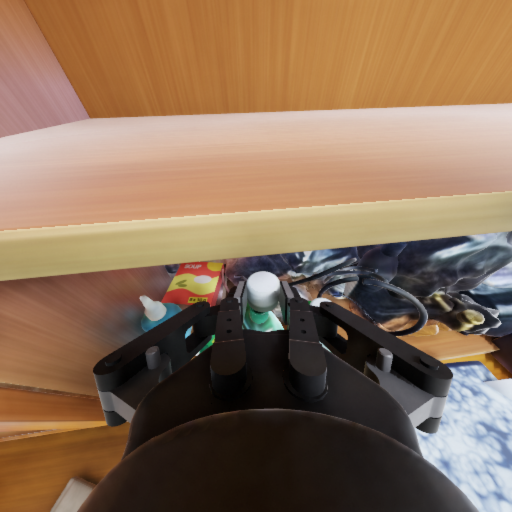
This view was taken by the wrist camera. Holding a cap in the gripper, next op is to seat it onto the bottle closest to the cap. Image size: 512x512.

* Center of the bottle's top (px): [259, 306]
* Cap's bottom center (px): [263, 298]
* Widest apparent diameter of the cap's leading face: 32 px
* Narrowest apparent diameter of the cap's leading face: 25 px
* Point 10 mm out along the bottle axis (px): [259, 301]
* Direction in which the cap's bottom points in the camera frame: [0.02, 0.79, 0.61]
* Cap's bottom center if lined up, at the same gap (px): [259, 292]
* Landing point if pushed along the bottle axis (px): [262, 312]
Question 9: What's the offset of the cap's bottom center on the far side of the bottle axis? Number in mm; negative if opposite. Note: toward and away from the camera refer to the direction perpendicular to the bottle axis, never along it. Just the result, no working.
-7
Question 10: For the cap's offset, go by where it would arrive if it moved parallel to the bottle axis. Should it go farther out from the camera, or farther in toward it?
Farther out from the camera, 7 mm.
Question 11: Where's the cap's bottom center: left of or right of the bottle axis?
Right
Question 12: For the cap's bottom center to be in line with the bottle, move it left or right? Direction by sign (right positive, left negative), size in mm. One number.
-4
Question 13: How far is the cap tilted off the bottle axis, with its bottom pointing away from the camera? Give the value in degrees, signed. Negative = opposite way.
-8
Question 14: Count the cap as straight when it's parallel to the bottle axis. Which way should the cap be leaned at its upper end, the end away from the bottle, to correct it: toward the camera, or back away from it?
Toward the camera
